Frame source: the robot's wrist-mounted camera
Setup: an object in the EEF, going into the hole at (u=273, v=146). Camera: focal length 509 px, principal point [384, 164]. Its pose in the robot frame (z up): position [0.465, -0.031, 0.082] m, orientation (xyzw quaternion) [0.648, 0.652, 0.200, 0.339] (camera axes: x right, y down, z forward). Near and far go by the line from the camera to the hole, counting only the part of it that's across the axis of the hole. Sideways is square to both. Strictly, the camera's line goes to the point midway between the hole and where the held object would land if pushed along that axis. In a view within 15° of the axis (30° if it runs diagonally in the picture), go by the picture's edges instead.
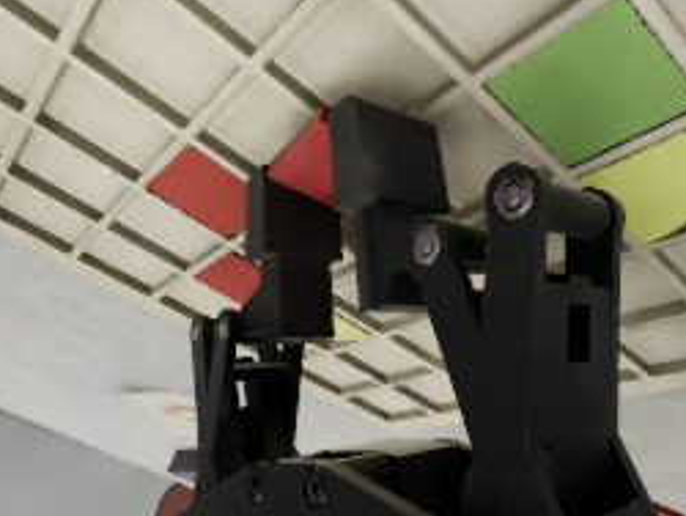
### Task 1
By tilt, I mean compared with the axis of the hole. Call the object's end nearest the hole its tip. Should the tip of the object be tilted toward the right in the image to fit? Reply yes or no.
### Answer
yes
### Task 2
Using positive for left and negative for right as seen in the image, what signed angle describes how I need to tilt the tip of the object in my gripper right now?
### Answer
-8.5°
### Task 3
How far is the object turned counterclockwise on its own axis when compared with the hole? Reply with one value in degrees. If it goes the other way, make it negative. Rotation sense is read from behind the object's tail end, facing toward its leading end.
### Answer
7.6
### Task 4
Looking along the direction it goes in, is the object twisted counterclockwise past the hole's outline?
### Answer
Yes.
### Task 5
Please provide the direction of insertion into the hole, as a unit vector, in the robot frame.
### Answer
[0.00, 0.00, -1.00]
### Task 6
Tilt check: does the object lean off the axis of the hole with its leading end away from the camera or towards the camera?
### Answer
Towards
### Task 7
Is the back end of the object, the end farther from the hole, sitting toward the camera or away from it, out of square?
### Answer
Away from it
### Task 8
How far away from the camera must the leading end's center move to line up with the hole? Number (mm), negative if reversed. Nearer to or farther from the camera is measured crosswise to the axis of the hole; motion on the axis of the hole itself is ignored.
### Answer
11.5
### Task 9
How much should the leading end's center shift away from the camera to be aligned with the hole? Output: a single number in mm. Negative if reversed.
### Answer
11.5
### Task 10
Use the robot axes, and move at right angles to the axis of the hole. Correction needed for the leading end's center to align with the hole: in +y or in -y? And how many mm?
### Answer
19.5 mm -y
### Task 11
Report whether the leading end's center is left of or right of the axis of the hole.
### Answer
Right
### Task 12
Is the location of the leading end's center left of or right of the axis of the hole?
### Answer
Right
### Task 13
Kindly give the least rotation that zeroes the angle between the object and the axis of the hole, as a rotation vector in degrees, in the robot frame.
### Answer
[4, -11, 0]
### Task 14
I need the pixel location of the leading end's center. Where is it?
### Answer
[349, 164]
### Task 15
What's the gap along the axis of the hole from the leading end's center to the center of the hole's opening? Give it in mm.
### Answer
7.0 mm
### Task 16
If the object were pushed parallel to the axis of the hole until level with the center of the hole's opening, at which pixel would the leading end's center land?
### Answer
[357, 141]
